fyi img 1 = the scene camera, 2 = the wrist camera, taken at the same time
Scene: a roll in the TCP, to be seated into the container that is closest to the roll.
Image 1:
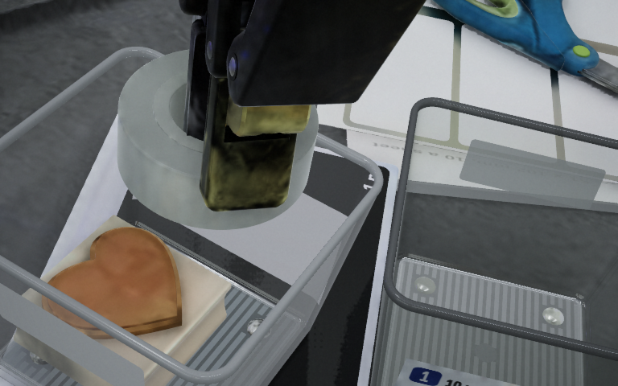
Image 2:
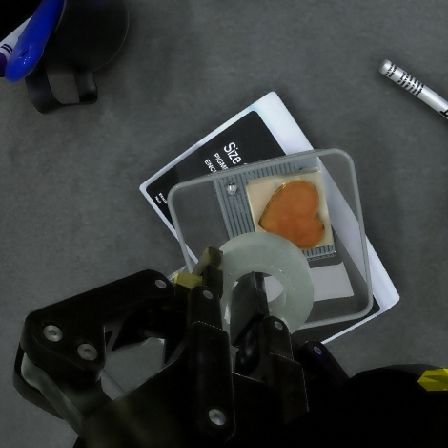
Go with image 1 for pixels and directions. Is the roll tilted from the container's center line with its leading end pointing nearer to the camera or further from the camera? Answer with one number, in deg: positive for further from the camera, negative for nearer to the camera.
0
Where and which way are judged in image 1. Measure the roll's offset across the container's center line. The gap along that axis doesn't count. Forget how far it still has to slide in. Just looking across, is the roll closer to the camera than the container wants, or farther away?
farther away
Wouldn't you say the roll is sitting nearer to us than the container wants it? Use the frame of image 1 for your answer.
No
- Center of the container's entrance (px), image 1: [167, 187]
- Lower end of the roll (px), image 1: [214, 159]
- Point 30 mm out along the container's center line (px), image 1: [174, 108]
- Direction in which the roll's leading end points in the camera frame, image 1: [-0.15, 0.70, 0.70]
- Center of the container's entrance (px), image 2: [275, 255]
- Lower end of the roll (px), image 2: [259, 280]
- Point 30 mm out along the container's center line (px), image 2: [274, 280]
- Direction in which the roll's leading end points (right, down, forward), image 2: [0.10, -0.37, 0.92]
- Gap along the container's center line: 11.6 mm
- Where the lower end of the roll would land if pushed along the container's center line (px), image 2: [260, 270]
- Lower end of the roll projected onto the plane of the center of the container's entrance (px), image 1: [210, 188]
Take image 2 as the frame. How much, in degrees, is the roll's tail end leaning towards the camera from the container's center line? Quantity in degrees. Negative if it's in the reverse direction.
1
